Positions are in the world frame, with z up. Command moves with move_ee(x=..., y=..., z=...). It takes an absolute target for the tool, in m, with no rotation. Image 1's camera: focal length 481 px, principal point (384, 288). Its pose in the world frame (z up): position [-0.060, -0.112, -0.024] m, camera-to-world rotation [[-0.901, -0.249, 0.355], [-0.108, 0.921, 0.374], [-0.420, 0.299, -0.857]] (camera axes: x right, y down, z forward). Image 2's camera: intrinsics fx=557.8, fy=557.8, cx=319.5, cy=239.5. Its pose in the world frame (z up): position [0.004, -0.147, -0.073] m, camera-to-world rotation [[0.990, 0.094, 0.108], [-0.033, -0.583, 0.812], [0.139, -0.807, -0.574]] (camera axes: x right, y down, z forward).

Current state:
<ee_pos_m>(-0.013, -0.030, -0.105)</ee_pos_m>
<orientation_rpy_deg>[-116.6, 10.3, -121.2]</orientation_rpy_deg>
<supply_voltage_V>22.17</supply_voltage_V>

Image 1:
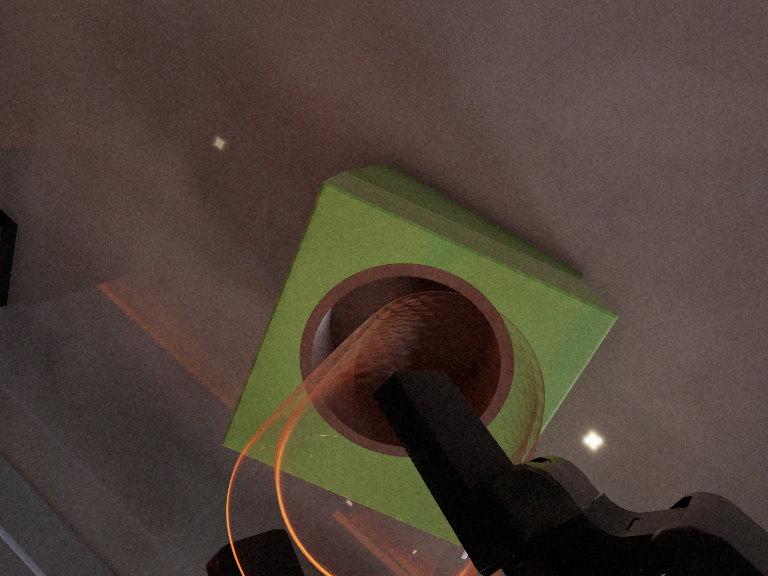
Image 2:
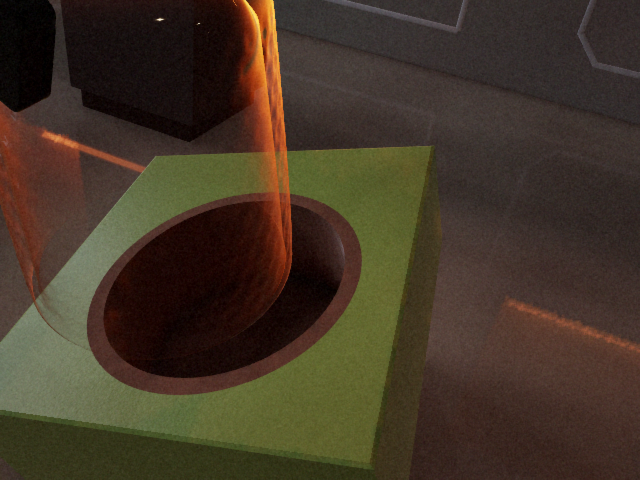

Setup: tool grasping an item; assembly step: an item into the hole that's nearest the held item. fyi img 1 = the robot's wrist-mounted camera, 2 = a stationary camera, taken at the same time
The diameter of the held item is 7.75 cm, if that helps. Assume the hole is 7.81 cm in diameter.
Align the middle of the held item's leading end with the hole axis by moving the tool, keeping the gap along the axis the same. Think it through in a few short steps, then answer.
Now at (-0.013, -0.030, -0.105)
Move by (0.014, -0.001, 0.005)
x: -0.013 + 0.014 = 0.001
y: -0.030 - 0.001 = -0.031
z: -0.105 + 0.005 = -0.100
Final answer: move_ee(x=0.001, y=-0.031, z=-0.100)
